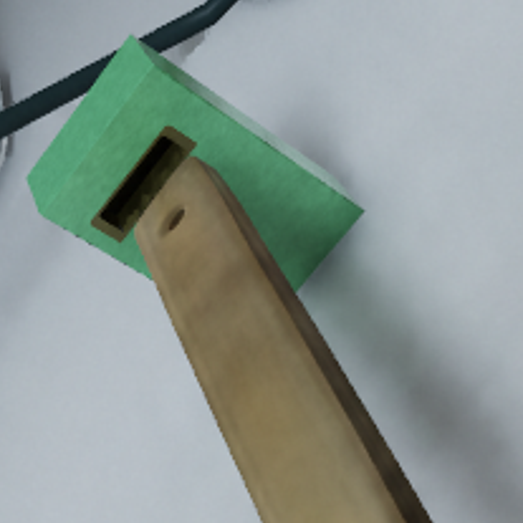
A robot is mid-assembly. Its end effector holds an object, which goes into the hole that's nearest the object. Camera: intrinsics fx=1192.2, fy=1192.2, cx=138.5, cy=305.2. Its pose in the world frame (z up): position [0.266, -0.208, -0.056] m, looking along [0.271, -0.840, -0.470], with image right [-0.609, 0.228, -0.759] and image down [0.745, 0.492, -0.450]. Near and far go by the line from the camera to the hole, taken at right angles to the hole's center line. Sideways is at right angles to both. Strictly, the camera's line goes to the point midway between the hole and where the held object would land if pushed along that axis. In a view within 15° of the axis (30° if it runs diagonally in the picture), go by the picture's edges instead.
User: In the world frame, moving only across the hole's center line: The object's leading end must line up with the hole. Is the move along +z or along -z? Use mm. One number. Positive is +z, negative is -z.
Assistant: 4

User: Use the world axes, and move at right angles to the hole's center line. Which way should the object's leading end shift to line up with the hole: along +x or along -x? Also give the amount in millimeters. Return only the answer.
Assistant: +x, 3 mm

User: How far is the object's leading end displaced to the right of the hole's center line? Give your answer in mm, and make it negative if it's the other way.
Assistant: 4

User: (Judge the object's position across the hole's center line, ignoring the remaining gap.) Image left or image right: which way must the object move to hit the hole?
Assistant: Image left

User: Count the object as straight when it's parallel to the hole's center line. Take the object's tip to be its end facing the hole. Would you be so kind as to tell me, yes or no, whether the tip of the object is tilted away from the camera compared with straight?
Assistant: Yes

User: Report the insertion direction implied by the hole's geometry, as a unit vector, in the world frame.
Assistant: [0.00, -1.00, 0.00]

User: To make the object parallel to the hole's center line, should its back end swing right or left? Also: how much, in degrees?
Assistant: right, 1°

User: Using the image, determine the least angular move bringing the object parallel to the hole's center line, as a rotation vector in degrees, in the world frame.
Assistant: [-7, 0, -2]

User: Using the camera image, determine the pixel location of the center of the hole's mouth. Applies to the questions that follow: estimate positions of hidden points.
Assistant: (142, 184)

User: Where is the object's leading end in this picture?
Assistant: (170, 196)

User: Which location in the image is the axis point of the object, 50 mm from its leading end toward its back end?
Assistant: (211, 274)

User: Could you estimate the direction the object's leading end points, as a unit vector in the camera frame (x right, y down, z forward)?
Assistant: [-0.15, -0.41, 0.90]

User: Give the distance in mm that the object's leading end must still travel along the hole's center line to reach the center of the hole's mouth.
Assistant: 9 mm

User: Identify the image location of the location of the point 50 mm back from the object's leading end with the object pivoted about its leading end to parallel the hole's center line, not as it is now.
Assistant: (229, 294)

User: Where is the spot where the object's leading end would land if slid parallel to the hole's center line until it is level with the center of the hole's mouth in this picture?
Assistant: (161, 181)
